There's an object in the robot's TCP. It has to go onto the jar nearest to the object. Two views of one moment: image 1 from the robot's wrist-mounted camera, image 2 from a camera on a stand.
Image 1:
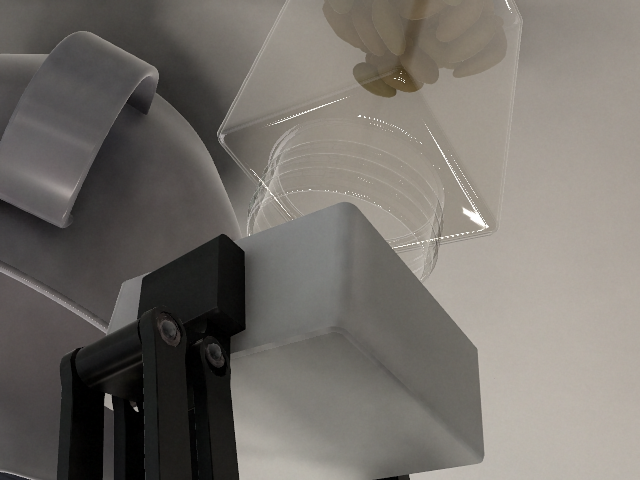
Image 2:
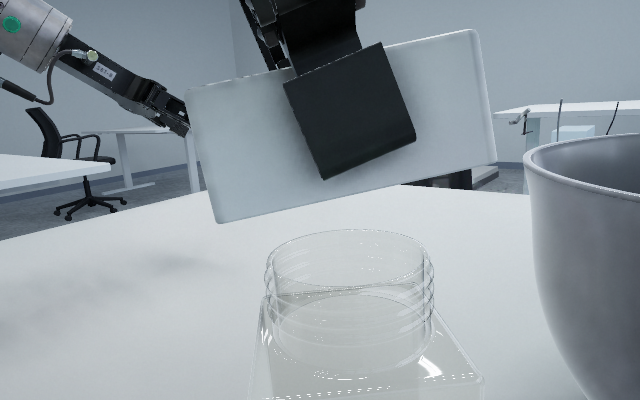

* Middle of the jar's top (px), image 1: (336, 254)
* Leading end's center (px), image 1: (304, 318)
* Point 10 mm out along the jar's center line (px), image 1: (326, 287)
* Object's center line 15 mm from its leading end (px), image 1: (297, 380)
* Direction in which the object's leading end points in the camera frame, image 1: [0.08, -0.77, 0.63]
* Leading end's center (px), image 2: (342, 180)
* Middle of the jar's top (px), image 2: (346, 253)
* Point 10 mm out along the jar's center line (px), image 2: (345, 219)
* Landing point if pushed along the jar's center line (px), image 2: (347, 259)
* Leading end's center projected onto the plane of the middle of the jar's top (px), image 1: (328, 242)
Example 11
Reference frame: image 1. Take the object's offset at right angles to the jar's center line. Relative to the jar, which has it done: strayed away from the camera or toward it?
toward
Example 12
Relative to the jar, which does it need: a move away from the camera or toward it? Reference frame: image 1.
away
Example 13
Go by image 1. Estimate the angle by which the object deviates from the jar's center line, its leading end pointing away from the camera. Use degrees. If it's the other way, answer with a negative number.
2
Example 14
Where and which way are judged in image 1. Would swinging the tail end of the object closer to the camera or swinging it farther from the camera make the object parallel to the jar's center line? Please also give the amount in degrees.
2 degrees farther
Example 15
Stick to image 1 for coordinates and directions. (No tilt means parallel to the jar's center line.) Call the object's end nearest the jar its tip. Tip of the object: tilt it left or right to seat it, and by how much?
Right by 9°
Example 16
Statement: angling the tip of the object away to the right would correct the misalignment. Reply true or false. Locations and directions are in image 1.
true
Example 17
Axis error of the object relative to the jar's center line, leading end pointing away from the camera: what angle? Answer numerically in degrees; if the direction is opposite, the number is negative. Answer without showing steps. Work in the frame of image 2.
-4
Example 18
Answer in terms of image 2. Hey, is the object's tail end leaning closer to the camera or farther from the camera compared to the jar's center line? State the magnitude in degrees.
4 degrees farther
